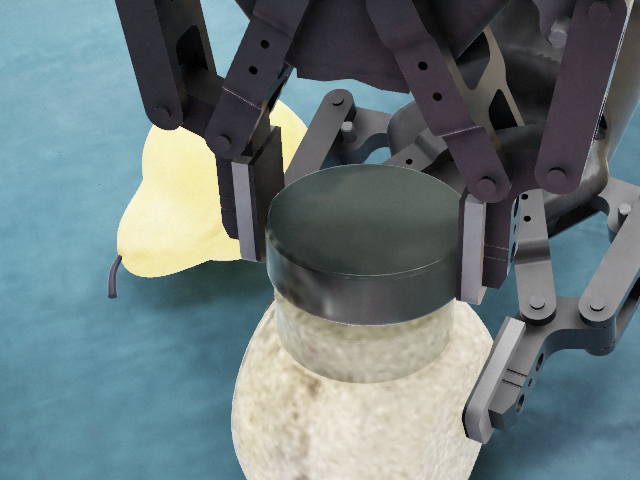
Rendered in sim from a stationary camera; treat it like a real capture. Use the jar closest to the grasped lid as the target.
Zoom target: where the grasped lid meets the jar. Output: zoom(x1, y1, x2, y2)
zoom(250, 140, 580, 470)
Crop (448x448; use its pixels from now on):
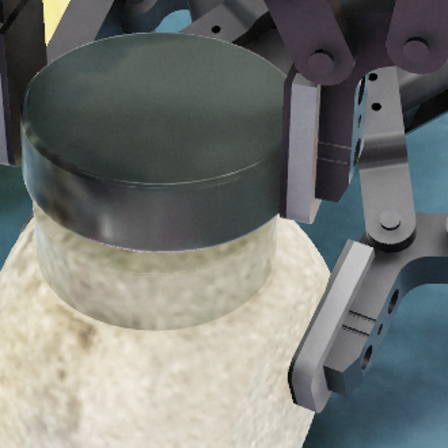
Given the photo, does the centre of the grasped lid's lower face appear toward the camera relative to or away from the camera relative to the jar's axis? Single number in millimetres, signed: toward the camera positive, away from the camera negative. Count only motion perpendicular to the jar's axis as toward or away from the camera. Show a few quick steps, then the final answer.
Leading end at (160, 169), jar at (155, 190)
Gap along the axis ≈ 4.9 mm
Pushed straight on, it lands at (160, 186)
Its miss has a component of 3.7 px away from the camera
Scale that way ≈ 2.95 px/mm
Offset = 3.7 / 2.95 = 1.3 mm
Answer: -1.3
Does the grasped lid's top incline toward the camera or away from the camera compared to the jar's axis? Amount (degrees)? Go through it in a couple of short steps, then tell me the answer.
If it were straight, the grasped lid would be seen about 50° from end-on
It's seen about 54° from end-on
Its top leans 54 - 50 = 4° away from the camera, so its leading end points toward the camera
Answer: 4 degrees away
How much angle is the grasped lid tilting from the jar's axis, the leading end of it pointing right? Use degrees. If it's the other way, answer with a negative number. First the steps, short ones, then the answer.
Leading end at (160, 169)
10 mm back along its center line: (160, 132)
If it were straight, that would be at (159, 134)
The difference has a component of 0.7 px right
At about 4.61 px/mm, that's 0.7 / 4.61 = 0.2 mm
Its top leans asin(0.2 / 10) = 1° that way, so its leading end points left
Answer: -1
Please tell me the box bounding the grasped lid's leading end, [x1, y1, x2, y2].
[22, 94, 297, 255]
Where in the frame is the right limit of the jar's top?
(280, 189)
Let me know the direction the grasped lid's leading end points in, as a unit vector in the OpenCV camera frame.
[0.01, 0.82, 0.57]
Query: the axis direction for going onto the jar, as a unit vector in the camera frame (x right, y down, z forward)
[0.03, 0.77, 0.63]
